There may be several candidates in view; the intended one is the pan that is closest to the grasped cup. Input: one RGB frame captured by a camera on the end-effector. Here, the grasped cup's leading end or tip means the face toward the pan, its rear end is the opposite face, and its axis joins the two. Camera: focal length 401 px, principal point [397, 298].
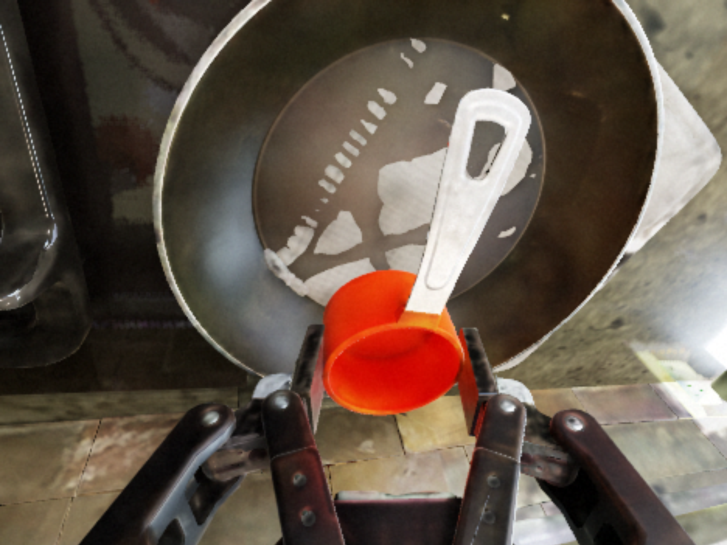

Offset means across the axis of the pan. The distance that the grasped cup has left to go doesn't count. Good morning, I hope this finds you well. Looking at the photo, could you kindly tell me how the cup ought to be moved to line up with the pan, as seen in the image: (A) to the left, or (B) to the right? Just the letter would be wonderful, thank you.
B

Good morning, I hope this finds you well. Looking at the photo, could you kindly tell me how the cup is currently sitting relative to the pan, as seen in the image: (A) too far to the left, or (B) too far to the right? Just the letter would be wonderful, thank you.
A

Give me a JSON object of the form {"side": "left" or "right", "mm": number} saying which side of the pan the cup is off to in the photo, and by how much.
{"side": "left", "mm": 29.1}

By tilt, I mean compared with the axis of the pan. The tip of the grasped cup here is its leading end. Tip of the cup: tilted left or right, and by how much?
Right by 5°

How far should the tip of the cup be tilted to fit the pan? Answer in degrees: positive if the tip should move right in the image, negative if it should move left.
-5°

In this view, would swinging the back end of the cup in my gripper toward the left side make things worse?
Yes

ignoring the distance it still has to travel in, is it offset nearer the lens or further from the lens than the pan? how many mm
further from the lens, 15.4 mm
